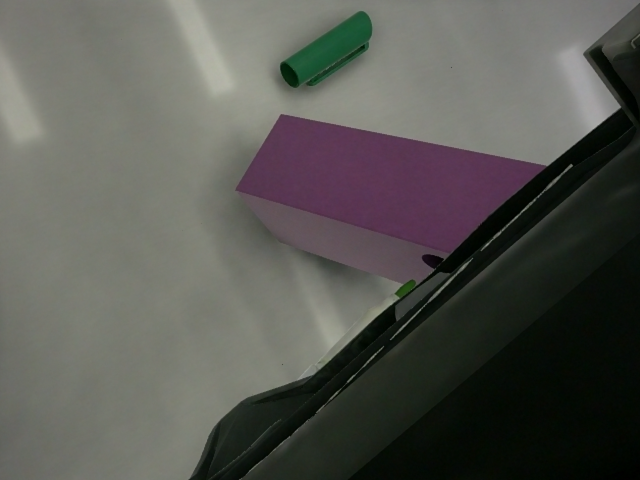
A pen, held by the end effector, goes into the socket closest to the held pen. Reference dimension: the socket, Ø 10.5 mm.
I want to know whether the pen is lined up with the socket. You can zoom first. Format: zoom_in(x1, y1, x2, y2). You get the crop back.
zoom_in(370, 240, 480, 350)
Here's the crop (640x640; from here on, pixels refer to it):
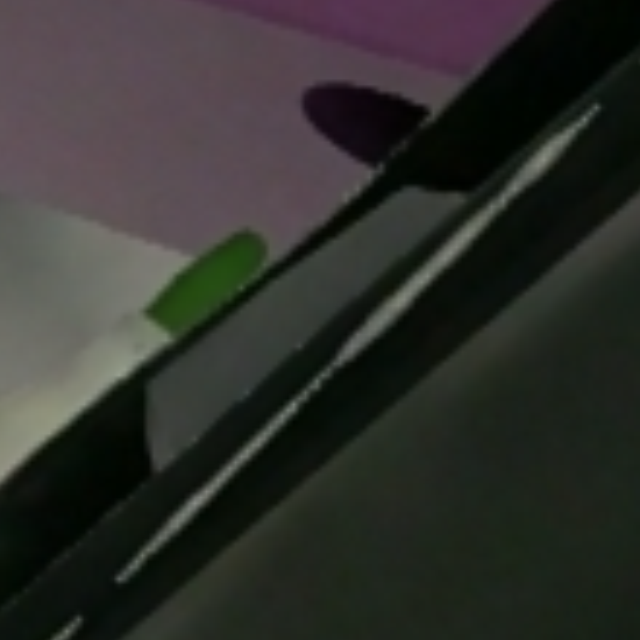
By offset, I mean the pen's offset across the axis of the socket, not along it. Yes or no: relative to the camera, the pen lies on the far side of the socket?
Yes
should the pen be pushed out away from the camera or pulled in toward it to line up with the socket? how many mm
pulled in toward the camera, 4 mm
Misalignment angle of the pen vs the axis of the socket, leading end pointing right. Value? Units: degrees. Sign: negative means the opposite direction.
17
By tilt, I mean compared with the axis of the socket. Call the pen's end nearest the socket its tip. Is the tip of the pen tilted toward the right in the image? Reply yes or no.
yes
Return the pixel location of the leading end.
x=259, y=235
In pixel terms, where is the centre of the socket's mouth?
x=405, y=142
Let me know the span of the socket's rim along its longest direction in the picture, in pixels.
230
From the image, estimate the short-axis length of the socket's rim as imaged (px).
79
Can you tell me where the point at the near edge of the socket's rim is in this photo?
x=423, y=105
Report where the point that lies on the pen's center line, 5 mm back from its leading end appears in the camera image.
x=191, y=310
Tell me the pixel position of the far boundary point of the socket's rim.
x=388, y=176
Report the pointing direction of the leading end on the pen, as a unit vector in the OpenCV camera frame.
[0.69, -0.69, 0.24]
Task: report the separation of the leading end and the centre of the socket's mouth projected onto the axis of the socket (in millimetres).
6
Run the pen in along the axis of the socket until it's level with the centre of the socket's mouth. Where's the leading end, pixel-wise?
x=307, y=132
